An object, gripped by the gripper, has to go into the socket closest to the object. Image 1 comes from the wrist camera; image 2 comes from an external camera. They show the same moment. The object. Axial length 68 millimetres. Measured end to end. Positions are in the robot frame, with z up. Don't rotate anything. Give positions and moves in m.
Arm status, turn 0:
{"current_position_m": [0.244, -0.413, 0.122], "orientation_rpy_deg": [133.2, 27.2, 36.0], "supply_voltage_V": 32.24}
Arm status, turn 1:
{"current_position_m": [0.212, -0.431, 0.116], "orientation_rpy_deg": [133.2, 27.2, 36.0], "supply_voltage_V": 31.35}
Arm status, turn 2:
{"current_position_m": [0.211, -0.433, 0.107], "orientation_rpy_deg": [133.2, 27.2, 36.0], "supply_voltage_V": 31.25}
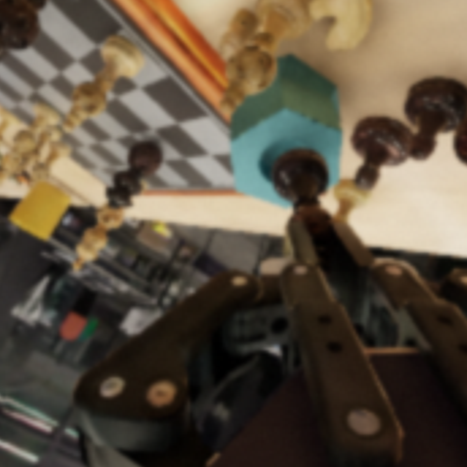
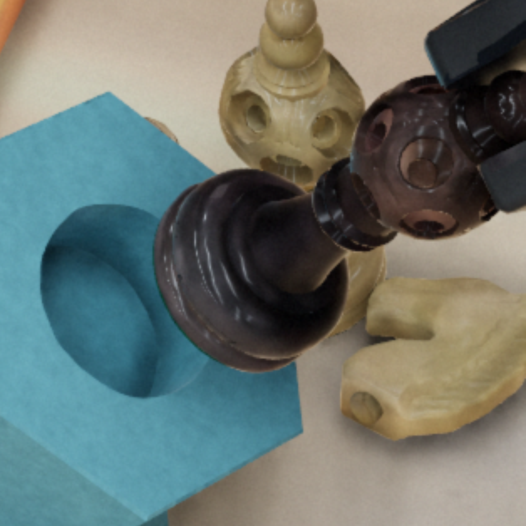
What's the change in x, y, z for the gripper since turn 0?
[-0.033, -0.020, -0.015]
